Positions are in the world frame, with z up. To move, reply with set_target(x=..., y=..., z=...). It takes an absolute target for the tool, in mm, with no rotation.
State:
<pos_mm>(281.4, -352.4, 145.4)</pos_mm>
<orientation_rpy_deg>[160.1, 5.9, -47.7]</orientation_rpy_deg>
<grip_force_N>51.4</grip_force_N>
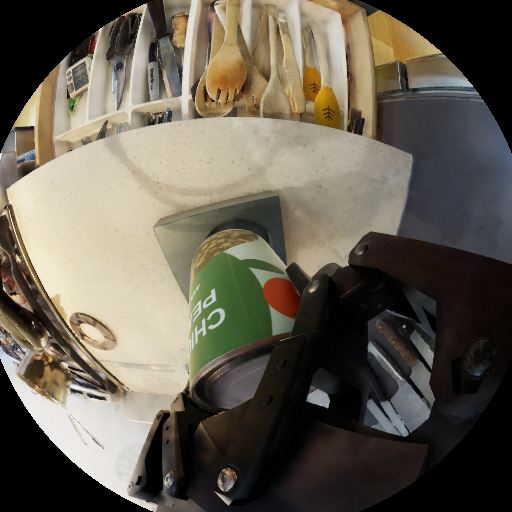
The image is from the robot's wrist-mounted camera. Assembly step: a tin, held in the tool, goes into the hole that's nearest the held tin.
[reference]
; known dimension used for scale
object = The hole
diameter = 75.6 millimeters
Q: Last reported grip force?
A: 51.4 N
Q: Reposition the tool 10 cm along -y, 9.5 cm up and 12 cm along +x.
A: set_target(x=401.4, y=-452.4, z=240.4)
